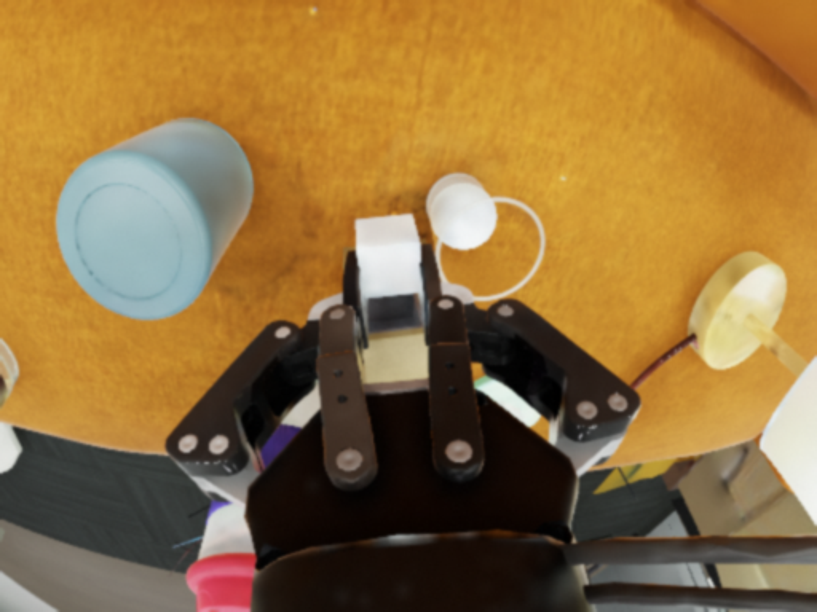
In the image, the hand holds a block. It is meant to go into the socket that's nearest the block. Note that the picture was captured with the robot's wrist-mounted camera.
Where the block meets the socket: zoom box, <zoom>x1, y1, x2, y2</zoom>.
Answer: <zoom>300, 200, 480, 380</zoom>
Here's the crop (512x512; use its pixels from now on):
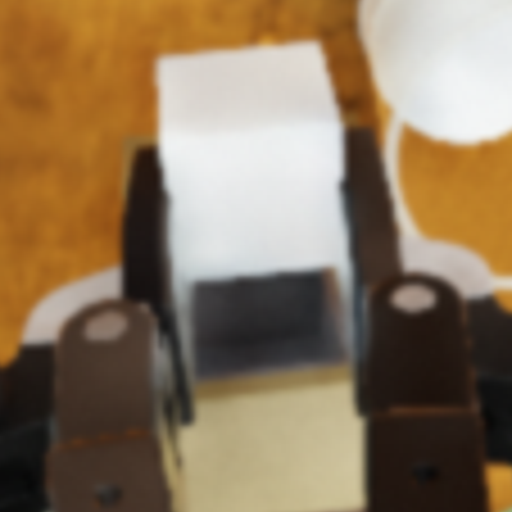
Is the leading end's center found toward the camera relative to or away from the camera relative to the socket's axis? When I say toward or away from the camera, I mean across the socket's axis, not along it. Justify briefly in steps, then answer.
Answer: Leading end at [256, 226], socket at [254, 320]
Gap along the axis ≈ 20.2 mm
Pushed straight in, it lands at [265, 332]
Its miss has a component of 13.4 px toward the camera
Scale that way ≈ 3.64 px/mm
Offset = 13.4 / 3.64 = 3.7 mm
=> Toward
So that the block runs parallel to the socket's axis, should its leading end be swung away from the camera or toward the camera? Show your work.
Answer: Leading end at [256, 226]
20 mm back along its center line: [246, 113]
If it were straight, that would be at [246, 108]
The difference has a component of 4.8 px toward the camera
At about 3.06 px/mm, that's 4.8 / 3.06 = 1.6 mm
Its back end leans asin(1.6 / 20) = 5° that way, so its leading end points away from the camera
=> Toward
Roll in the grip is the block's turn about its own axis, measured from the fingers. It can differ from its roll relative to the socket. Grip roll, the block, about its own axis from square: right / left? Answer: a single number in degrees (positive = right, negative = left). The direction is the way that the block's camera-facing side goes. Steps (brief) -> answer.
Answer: Across its leading end, its midline runs from [176, 235] to [335, 218]
Square in the fingers, that would run from [176, 233] to [335, 219]
So it's rolled about 2° right
=> 2
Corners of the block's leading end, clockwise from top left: [174, 190], [325, 174], [346, 266], [179, 284]
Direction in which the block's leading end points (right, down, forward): [0.04, 0.77, 0.64]
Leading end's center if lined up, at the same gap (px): [244, 215]
